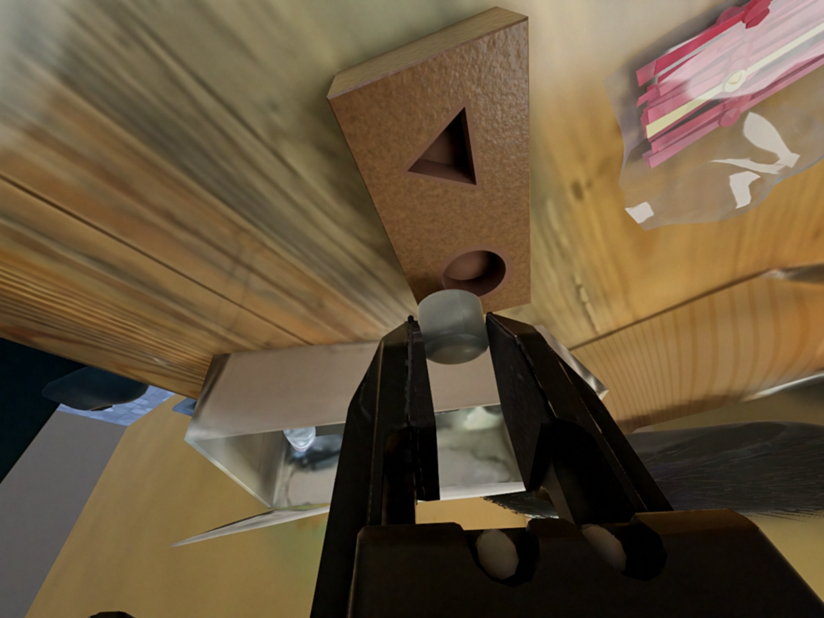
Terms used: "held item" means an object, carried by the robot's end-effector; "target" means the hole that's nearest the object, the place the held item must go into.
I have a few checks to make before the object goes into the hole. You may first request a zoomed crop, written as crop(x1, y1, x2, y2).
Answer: crop(330, 210, 520, 400)
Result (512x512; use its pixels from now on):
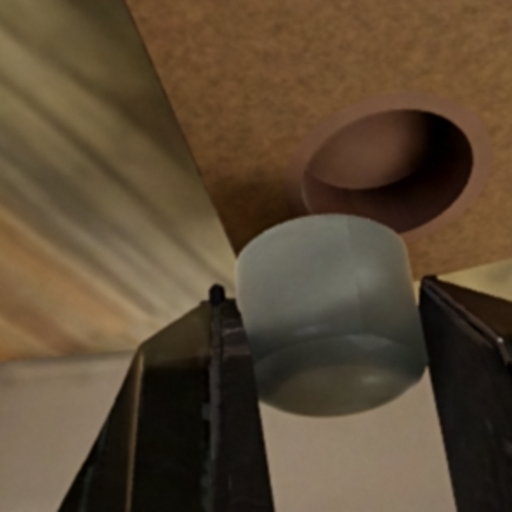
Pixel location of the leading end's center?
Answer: [320, 263]
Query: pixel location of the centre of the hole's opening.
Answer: [386, 178]
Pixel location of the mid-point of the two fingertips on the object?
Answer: [321, 301]
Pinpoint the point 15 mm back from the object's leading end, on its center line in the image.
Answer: [333, 369]
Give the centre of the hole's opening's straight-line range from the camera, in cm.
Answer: 11.6 cm
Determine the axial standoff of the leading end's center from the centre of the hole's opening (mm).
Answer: 13.2 mm
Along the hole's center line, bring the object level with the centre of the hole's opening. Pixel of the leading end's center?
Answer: [305, 192]
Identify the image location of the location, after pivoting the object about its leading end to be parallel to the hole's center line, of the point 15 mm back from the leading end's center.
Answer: [339, 359]
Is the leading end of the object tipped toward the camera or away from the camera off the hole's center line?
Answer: toward
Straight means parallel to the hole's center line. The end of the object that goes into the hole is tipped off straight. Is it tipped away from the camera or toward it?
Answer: toward
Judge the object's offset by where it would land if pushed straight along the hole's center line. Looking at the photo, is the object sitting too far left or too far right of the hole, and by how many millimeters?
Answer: Too far left, 11.1 mm
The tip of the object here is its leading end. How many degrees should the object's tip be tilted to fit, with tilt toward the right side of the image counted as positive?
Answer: -4°
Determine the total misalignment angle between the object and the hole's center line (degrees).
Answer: 9 degrees
